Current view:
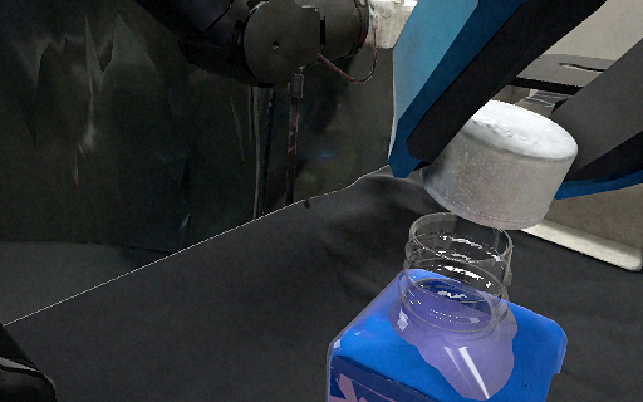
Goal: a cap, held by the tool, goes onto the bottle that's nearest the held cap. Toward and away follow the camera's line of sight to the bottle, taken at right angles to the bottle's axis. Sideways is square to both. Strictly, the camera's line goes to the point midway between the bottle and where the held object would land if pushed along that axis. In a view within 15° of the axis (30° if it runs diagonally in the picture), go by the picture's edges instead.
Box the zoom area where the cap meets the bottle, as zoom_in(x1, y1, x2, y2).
zoom_in(340, 40, 600, 300)
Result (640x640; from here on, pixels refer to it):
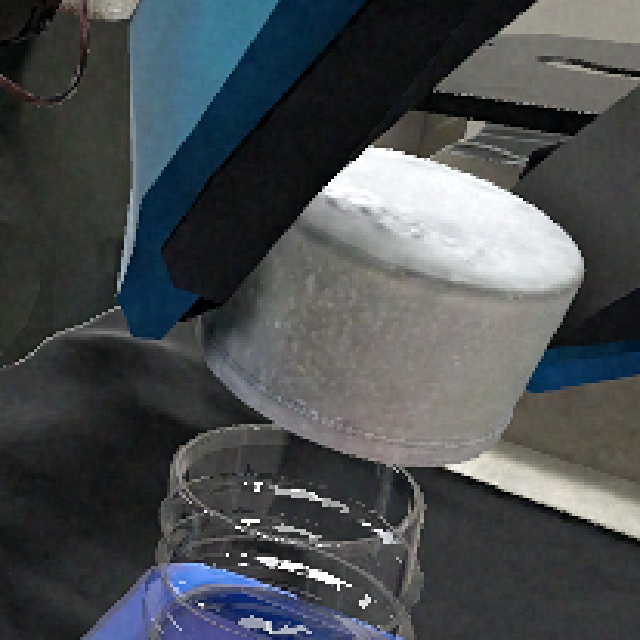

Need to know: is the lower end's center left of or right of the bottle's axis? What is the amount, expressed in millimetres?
right, 3.7 mm

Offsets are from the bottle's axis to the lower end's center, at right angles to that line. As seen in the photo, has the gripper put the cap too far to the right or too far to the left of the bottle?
It has put it too far to the right.

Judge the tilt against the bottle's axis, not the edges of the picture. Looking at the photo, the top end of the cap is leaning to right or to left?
right

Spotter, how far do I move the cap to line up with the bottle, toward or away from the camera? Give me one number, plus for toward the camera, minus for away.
+2.0 mm

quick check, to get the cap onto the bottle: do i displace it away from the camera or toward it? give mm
toward the camera, 2.0 mm

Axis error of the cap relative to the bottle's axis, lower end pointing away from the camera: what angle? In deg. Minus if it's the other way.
5

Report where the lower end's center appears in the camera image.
(345, 367)

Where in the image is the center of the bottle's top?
(294, 476)

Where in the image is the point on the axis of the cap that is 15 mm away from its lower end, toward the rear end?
(390, 269)

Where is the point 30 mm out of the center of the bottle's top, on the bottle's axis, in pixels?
(333, 274)

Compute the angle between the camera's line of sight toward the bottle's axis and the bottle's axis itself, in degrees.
60 deg

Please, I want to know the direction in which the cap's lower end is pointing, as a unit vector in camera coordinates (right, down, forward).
[-0.15, 0.80, 0.59]

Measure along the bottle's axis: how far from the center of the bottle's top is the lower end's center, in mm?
16.8 mm

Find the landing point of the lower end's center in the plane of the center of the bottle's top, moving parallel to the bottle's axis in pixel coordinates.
(323, 475)

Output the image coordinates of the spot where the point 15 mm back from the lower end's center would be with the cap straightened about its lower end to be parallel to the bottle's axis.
(367, 260)
